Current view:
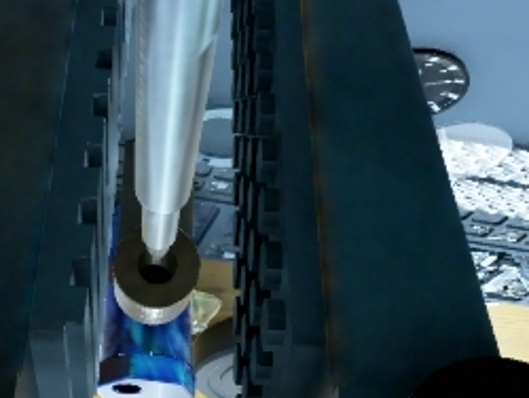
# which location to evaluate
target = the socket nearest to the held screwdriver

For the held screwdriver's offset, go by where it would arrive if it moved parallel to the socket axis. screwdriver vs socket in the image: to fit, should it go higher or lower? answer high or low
high
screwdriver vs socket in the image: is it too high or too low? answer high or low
low
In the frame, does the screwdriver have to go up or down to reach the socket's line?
It has to go up in the frame.
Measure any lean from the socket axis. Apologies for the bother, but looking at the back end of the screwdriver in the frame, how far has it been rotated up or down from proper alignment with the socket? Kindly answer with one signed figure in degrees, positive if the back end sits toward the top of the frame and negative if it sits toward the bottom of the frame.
+4°
